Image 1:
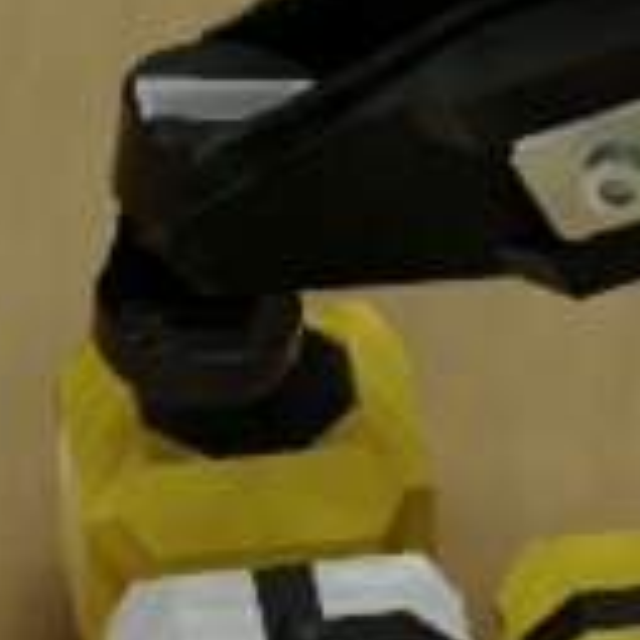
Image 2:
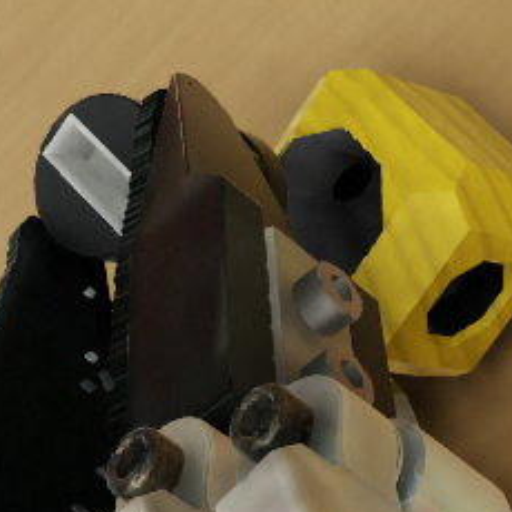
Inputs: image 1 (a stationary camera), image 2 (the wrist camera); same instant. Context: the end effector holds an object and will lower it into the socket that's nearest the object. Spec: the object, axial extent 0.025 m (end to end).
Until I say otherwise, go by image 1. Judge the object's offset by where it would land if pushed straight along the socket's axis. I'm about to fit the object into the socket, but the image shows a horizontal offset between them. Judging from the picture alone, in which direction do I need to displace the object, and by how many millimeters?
Right, 4.2 mm.

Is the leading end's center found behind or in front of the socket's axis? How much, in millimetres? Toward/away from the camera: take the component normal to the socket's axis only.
In front, 4.9 mm

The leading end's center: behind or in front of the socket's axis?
In front

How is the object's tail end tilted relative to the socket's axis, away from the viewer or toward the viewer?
Away

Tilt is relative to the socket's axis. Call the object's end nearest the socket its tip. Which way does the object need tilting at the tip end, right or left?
Right
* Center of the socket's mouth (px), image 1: (242, 383)
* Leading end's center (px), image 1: (191, 354)
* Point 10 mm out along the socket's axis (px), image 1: (241, 291)
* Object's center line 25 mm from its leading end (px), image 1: (227, 101)
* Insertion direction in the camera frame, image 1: [-0.01, 0.76, 0.65]
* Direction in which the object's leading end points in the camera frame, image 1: [-0.14, 0.81, 0.57]
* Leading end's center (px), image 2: (231, 204)
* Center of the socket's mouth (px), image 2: (317, 208)
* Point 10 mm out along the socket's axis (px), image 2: (259, 195)
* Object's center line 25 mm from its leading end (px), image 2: (99, 175)
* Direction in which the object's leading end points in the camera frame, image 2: [0.57, 0.15, 0.81]
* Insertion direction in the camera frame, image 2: [0.69, 0.17, 0.70]
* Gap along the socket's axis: 7.5 mm
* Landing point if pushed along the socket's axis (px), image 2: (274, 213)
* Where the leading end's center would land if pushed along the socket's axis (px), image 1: (192, 423)

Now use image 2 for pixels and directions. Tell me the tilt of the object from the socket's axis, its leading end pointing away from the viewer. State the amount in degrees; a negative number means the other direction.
10

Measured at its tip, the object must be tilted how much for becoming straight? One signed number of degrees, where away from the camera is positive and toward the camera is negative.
-10°
